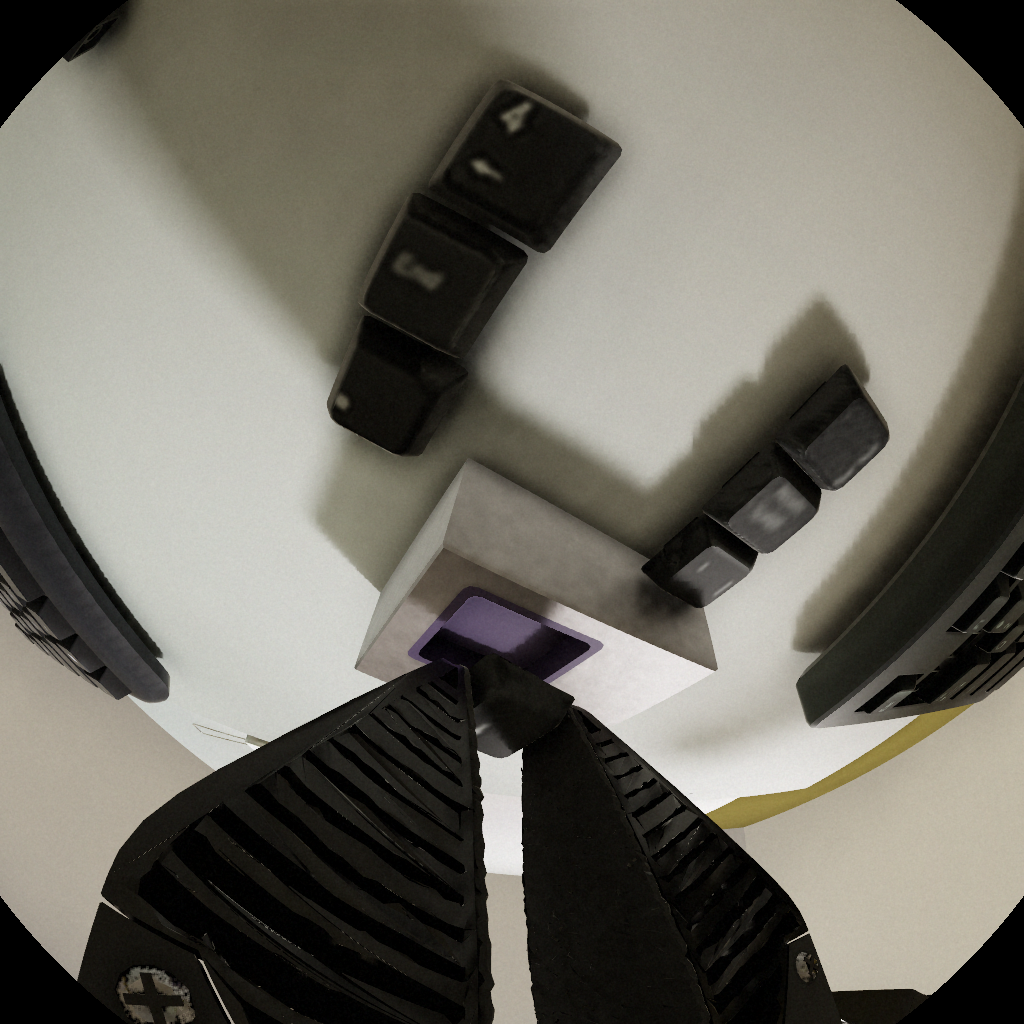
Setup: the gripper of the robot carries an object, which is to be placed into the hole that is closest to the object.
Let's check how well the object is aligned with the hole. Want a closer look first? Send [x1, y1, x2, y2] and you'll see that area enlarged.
[320, 440, 670, 790]
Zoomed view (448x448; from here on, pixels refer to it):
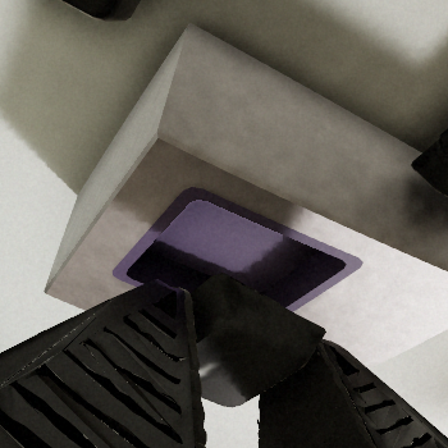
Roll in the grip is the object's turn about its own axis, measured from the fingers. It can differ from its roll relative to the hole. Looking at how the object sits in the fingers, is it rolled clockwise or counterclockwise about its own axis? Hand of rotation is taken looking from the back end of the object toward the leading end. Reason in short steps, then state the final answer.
Across its leading end, its midline runs from (197, 292) to (255, 322)
Square in the fingers, that would run from (193, 295) to (259, 319)
So it's rolled about 10° clockwise
Answer: clockwise
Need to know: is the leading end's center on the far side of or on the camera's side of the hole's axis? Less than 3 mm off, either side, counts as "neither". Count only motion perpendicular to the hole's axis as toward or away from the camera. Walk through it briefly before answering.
Leading end at (227, 308), hole at (230, 272)
Gap along the axis ≈ 6.8 mm
Pushed straight in, it lands at (232, 265)
Its miss has a component of 6.3 px towards the camera
Scale that way ≈ 3.8 px/mm
Offset = 6.3 / 3.8 = 1.7 mm
Answer: neither
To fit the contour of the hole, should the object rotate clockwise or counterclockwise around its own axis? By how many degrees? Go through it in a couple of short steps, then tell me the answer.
Across its leading end, its midline runs from (197, 292) to (255, 322)
Matched to the hole, that would run from (193, 295) to (259, 319)
So it's rolled about 9° clockwise
Answer: 9° counterclockwise
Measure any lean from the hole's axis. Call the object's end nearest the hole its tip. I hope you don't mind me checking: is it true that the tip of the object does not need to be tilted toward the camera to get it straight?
No
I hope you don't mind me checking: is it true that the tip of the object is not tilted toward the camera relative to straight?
Yes
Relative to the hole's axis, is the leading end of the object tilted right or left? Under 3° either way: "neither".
left
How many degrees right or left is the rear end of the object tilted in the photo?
6° right.
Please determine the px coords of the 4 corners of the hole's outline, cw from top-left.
(196, 196), (351, 263), (256, 326), (122, 275)
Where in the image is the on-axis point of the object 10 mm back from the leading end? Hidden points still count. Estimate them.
(228, 370)
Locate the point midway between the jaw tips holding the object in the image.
(227, 326)
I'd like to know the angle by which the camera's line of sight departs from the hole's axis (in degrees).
58
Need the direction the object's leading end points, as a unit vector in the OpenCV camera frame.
[-0.04, -0.46, 0.89]
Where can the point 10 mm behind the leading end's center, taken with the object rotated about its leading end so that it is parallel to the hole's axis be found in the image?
(218, 377)
